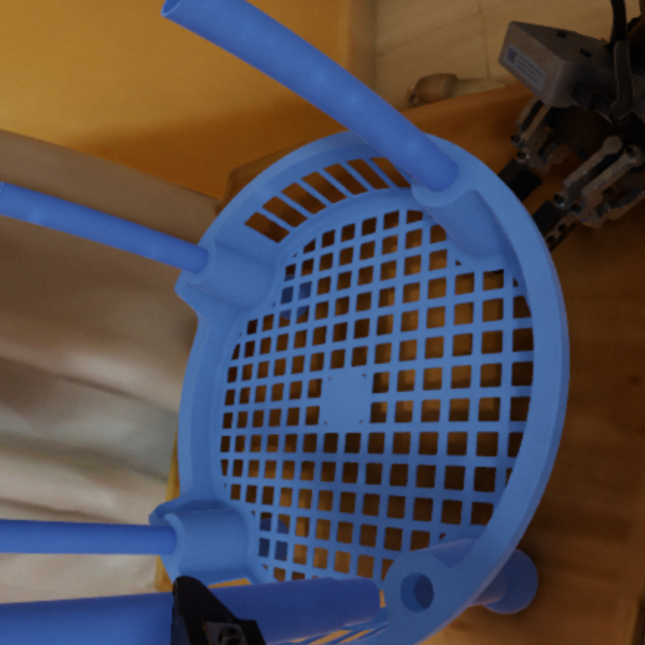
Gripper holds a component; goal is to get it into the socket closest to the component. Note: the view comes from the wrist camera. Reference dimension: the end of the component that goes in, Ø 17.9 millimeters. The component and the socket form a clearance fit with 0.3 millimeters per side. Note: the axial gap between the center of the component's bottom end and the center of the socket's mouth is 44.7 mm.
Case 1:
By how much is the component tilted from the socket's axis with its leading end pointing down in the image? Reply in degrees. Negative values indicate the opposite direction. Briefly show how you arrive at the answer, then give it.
Leading end at (365, 599)
50 mm back along its center line: (265, 614)
If it were straight, that would be at (271, 609)
The difference has a component of 4.4 px down in the image
At about 2.95 px/mm, that's 4.4 / 2.95 = 1.5 mm
Its back end leans asin(1.5 / 50) = 2° that way, so its leading end points up in the image
Answer: -2
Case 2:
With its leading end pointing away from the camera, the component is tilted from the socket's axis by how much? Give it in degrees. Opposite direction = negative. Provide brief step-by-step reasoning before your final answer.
If it were straight, the component would be seen about 39° from end-on
It's seen about 43° from end-on
Its back end leans 43 - 39 = 4° away from the camera, so its leading end points toward the camera
Answer: -4
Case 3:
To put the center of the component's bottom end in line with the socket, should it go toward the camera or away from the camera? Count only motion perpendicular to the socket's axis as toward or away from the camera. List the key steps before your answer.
Leading end at (365, 599), socket at (416, 592)
Gap along the axis ≈ 44.7 mm
Pushed straight in, it lands at (425, 591)
Its miss has a component of 9.2 px toward the camera
Scale that way ≈ 1.81 px/mm
Offset = 9.2 / 1.81 = 5.1 mm
Answer: away
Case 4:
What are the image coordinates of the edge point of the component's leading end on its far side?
(349, 600)
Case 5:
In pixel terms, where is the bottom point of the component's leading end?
(368, 621)
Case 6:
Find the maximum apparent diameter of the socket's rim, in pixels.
40 px
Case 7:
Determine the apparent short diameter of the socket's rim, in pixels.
33 px
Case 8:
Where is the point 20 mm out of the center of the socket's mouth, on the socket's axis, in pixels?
(391, 595)
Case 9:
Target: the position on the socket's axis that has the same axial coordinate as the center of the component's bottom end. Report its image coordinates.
(355, 599)
